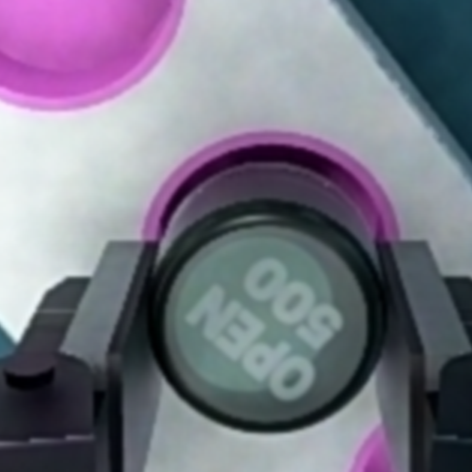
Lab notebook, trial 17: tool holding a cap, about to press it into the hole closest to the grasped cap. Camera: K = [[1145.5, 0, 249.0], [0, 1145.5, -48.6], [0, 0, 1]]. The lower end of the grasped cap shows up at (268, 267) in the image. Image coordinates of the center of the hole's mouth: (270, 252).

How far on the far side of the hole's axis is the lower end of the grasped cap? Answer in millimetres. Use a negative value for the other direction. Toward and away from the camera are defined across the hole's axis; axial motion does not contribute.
0.2
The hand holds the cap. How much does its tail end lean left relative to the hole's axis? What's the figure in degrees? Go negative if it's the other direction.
1
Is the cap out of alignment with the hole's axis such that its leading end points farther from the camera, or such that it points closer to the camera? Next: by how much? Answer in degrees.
farther, 8°
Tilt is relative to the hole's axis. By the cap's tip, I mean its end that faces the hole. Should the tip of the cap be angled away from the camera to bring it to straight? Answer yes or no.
no
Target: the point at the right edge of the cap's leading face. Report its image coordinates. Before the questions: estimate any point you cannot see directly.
(376, 263)
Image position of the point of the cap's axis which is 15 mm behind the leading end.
(267, 311)
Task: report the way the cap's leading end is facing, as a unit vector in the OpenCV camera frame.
[0.02, -0.09, 1.00]
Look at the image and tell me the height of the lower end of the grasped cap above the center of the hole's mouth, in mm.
3.7 mm
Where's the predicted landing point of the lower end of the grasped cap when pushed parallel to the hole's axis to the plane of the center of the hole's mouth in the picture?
(267, 253)
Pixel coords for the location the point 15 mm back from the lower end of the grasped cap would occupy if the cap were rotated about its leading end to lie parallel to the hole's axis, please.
(270, 326)
